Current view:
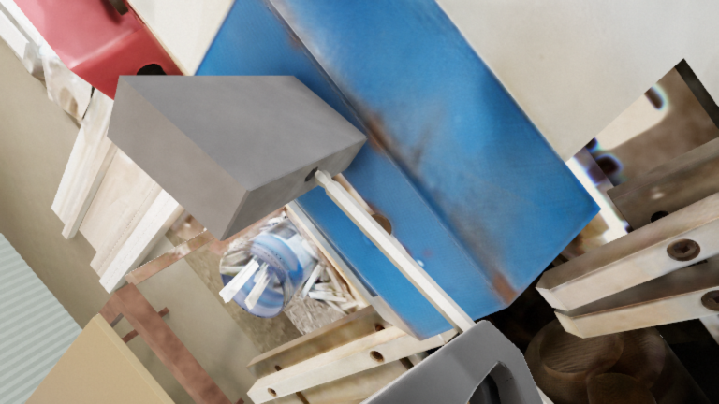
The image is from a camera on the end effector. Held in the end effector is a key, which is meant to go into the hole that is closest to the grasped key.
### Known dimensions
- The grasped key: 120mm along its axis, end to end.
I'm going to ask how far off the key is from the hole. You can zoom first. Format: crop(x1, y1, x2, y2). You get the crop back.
crop(270, 120, 390, 240)
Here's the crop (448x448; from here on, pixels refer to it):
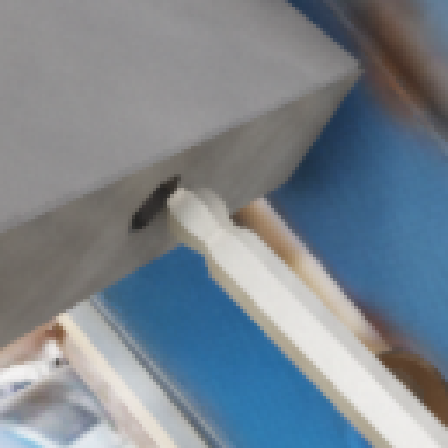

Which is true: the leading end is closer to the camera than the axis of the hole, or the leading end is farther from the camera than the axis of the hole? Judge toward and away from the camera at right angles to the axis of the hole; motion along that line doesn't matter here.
Farther

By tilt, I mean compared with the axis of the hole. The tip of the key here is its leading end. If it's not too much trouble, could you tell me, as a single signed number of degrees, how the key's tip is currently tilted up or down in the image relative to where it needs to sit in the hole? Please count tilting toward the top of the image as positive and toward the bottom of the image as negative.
+5°

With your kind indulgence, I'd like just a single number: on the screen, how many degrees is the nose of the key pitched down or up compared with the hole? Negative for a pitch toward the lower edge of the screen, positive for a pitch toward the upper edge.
+5°

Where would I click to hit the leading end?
[177, 197]

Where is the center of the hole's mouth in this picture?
[153, 205]

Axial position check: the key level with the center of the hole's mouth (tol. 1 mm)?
Yes

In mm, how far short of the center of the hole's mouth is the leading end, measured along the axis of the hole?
0.5 mm

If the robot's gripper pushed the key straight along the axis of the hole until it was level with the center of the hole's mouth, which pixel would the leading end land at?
[173, 193]

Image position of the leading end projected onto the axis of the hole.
[158, 208]

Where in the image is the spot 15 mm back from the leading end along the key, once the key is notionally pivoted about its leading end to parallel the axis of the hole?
[299, 304]

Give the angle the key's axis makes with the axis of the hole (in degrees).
9
